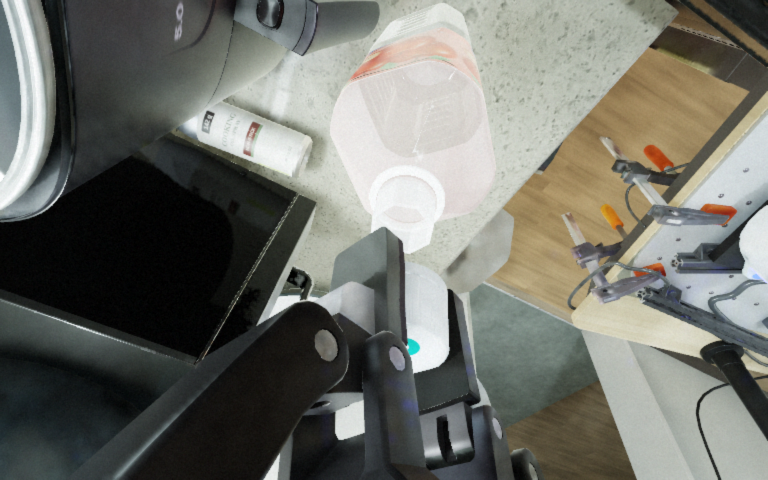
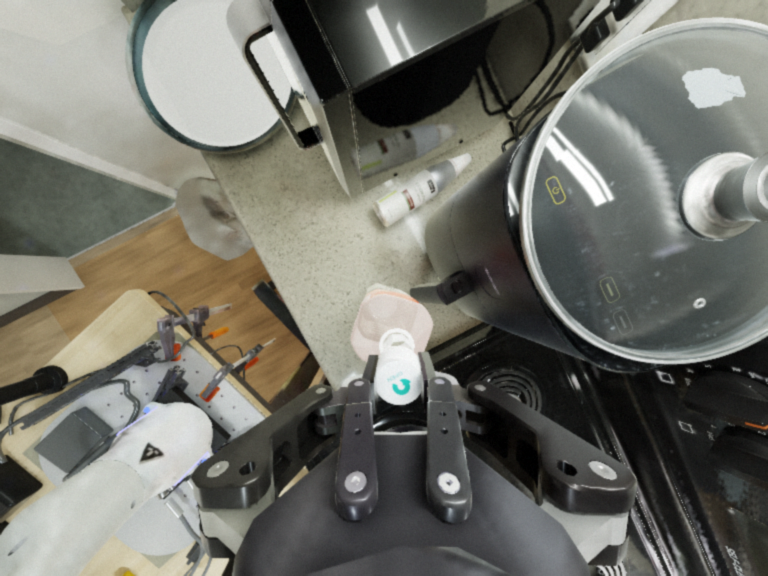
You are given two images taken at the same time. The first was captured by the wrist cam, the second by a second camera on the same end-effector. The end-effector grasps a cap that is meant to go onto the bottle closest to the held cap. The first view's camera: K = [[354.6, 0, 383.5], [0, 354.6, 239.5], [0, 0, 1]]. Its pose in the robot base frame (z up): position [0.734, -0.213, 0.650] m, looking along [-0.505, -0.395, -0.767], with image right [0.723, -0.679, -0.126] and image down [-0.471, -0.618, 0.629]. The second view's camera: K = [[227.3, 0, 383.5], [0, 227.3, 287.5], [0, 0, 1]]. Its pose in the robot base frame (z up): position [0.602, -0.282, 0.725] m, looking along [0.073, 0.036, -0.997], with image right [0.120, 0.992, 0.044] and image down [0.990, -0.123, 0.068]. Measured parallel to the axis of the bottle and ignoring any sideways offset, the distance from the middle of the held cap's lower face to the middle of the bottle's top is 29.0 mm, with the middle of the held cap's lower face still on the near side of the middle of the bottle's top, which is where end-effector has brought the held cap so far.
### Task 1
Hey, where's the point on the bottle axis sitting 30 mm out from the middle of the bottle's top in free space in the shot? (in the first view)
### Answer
(393, 286)
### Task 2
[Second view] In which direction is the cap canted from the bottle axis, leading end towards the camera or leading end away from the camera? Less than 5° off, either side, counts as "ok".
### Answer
ok
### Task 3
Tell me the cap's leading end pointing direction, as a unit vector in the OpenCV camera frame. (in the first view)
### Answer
[0.10, -0.70, 0.71]
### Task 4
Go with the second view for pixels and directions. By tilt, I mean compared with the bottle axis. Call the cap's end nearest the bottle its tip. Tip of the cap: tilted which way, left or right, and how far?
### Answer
4.6° to the right
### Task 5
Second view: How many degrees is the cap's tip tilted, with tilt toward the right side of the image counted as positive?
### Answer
4.6°
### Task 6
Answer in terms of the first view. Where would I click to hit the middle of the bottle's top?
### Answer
(401, 229)
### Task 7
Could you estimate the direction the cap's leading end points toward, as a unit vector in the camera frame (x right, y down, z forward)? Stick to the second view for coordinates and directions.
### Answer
[0.05, -0.04, 1.00]
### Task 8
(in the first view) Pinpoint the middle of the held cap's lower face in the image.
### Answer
(399, 292)
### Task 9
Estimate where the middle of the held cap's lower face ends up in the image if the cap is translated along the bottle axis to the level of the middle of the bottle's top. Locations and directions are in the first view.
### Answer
(405, 237)
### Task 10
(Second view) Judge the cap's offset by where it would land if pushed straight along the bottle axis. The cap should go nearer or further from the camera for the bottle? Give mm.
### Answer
Further, 2 mm.
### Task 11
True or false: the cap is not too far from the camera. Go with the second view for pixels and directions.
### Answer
True
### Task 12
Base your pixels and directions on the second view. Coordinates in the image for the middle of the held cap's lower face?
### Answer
(398, 367)
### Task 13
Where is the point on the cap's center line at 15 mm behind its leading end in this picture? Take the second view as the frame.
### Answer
(398, 376)
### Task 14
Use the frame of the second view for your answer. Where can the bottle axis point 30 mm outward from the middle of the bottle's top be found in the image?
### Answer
(404, 368)
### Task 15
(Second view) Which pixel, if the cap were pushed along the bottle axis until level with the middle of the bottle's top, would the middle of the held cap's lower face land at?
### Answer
(394, 352)
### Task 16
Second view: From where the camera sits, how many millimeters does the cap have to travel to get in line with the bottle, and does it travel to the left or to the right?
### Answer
4 mm, to the right
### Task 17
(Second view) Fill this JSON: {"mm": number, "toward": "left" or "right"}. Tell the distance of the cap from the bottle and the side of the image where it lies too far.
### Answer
{"mm": 4, "toward": "left"}
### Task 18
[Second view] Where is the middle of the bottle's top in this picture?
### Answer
(399, 353)
